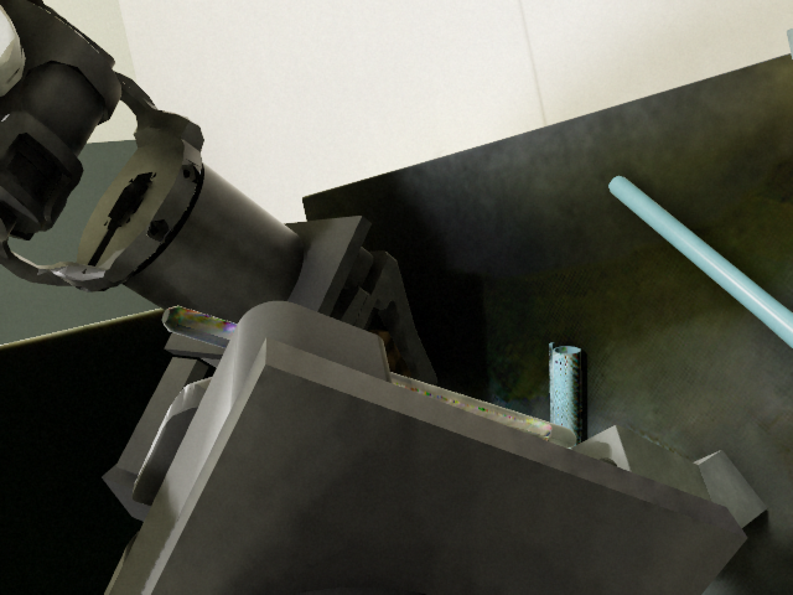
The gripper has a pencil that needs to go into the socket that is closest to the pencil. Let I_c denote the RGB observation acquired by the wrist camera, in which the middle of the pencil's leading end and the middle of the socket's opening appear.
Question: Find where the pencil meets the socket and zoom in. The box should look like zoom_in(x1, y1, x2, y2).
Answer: zoom_in(500, 360, 680, 540)
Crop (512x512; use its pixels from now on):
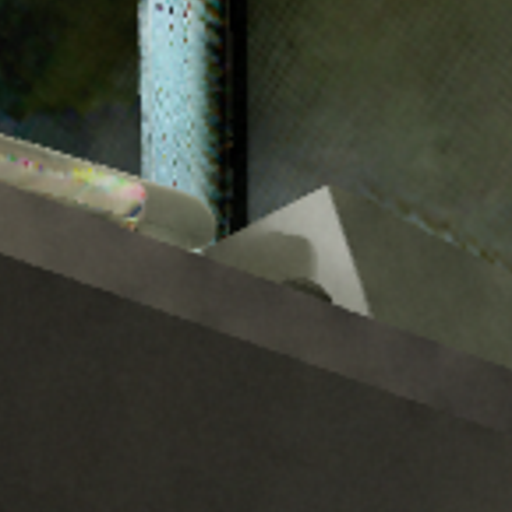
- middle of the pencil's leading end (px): [199, 228]
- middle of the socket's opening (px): [294, 323]
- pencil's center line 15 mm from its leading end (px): [105, 199]
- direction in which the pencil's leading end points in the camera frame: [0.77, 0.29, 0.57]
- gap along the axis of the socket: 18.9 mm
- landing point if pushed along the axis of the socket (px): [296, 271]
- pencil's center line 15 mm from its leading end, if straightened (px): [116, 191]
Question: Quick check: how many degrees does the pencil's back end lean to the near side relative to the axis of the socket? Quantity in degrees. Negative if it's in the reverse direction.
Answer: -4
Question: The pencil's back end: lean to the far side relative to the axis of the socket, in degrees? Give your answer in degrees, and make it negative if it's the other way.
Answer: 4
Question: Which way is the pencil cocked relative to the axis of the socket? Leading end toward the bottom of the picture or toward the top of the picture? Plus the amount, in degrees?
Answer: up, 5 degrees
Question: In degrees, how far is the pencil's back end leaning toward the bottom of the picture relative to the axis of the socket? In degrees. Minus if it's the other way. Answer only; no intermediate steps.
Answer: 5
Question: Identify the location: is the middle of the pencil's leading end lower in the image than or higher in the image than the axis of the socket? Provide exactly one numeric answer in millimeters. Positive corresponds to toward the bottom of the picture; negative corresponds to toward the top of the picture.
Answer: -5.4
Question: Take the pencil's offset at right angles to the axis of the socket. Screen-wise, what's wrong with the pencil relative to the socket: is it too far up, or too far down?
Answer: It's too far up on the screen.
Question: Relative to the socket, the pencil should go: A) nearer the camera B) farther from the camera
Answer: A
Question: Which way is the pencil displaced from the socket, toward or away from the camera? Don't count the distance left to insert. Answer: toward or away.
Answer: away
